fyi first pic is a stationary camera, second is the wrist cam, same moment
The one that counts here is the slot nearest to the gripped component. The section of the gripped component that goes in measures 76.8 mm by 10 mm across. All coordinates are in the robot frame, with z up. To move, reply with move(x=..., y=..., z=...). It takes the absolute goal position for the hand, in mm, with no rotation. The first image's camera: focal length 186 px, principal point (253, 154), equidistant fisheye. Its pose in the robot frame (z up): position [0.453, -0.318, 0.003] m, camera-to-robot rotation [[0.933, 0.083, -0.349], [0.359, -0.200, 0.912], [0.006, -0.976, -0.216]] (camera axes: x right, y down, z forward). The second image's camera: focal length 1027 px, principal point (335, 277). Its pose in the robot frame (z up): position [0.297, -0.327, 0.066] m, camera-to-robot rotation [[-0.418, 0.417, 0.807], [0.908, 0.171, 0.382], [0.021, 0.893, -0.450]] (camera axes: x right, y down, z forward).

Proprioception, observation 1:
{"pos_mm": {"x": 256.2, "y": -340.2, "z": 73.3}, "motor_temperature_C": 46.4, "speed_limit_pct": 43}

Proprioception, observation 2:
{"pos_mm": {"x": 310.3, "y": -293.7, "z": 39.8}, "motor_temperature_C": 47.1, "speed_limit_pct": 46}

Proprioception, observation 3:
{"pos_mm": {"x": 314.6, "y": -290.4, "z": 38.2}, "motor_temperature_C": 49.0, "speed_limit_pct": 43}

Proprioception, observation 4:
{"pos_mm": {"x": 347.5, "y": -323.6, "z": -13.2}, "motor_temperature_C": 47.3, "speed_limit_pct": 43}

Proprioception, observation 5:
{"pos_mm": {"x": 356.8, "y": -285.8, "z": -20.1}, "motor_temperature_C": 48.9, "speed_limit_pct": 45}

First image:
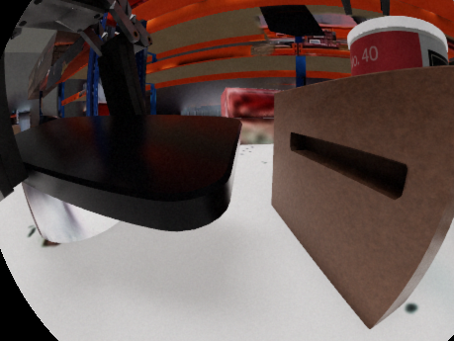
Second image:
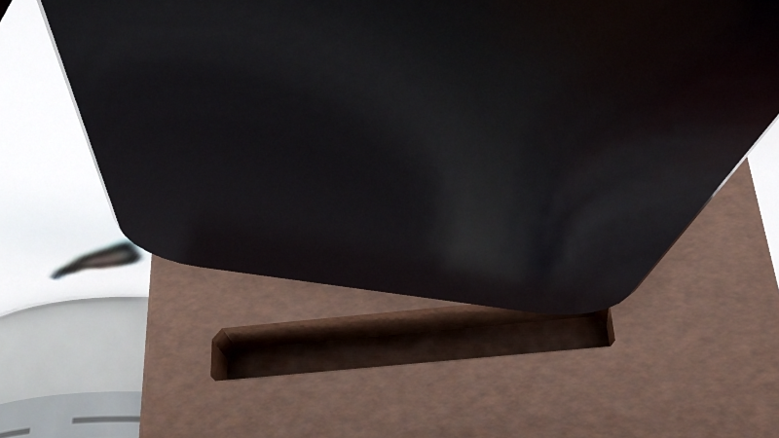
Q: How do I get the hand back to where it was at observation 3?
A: move(x=314.6, y=-290.4, z=38.2)

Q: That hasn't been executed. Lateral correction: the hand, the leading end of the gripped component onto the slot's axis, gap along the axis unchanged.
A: move(x=356.2, y=-284.9, z=-24.0)

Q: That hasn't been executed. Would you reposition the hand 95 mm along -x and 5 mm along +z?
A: move(x=261.8, y=-285.8, z=-15.1)
